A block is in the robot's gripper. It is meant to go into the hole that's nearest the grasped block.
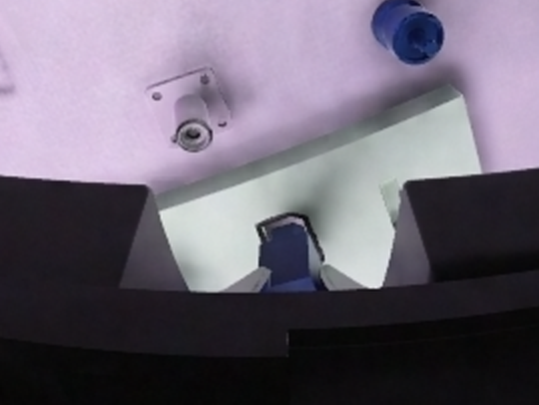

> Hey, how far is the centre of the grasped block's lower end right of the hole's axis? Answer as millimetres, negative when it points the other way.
1.1
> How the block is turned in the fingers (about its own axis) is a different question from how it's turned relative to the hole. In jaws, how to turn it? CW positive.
+17°
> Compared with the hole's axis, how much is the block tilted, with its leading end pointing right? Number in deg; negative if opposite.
11
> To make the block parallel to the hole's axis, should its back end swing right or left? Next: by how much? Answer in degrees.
11 degrees right
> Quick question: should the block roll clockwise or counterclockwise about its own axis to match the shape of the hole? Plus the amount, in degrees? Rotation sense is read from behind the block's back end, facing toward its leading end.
1 degree clockwise
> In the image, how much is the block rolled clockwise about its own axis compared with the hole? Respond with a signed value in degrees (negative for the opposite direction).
-1
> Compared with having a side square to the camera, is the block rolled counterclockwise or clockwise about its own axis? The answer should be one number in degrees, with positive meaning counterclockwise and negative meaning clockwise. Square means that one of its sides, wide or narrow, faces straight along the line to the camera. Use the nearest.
18
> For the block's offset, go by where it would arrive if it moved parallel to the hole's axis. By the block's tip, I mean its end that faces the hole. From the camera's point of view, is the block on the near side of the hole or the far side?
The near side.
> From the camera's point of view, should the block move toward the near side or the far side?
Toward the far side.
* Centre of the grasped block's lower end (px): (297, 248)
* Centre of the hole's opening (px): (292, 247)
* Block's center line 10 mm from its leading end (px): (298, 272)
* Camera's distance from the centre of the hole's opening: 18.6 cm
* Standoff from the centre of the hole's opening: 5.1 mm
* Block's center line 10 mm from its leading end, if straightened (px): (306, 271)
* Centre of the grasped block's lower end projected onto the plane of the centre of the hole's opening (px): (293, 238)
